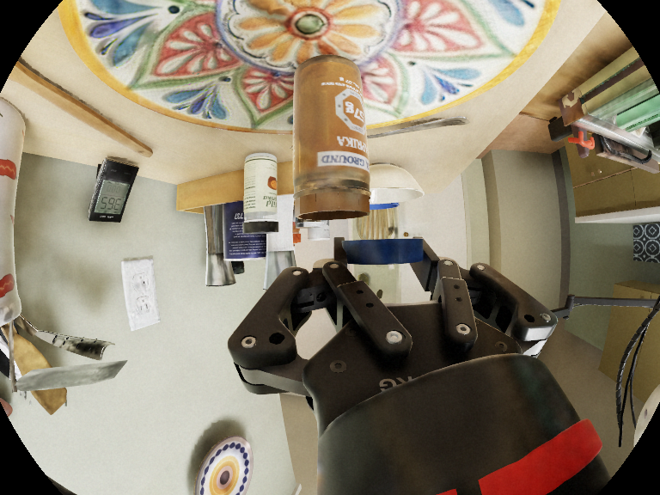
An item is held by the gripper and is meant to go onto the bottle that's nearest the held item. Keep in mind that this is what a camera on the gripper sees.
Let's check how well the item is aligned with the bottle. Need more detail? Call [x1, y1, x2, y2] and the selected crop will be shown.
[270, 80, 540, 350]
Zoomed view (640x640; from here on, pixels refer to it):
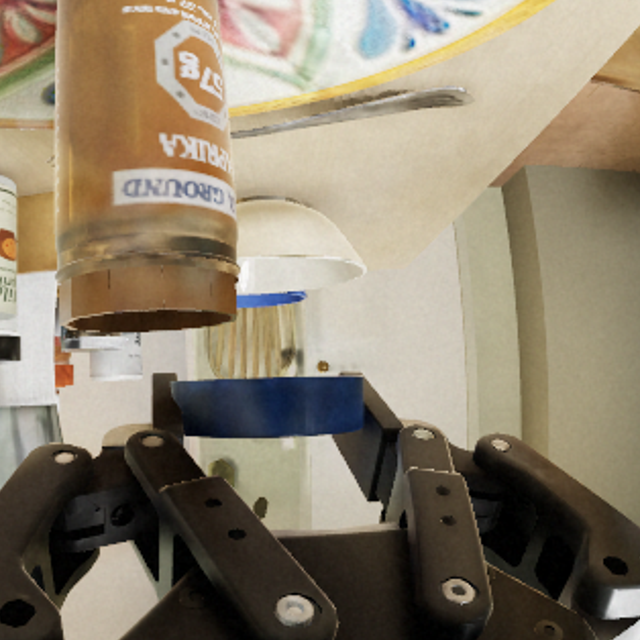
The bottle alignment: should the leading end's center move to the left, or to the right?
left
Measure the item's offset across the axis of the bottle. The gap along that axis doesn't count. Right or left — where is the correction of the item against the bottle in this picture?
Left
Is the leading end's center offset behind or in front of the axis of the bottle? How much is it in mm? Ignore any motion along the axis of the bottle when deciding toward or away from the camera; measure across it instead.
Unclear from this view: somewhere between 2.0 mm behind and 17.0 mm behind. I'd look again from closer, or from another side.
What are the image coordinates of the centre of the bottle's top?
(149,323)
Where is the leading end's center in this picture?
(267,378)
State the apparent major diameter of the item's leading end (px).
193 px
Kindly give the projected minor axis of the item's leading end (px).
3 px
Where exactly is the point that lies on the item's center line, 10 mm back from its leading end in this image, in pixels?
(268,416)
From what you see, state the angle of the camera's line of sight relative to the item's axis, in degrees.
89 degrees
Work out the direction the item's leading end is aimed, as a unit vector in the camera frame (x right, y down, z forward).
[-0.03, -1.00, -0.01]
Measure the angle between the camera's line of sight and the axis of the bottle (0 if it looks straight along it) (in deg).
84 degrees
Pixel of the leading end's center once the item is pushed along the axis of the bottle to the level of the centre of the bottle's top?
(264,322)
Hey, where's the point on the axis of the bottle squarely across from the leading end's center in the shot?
(152,383)
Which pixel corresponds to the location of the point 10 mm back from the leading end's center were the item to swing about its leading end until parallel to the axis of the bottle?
(268,416)
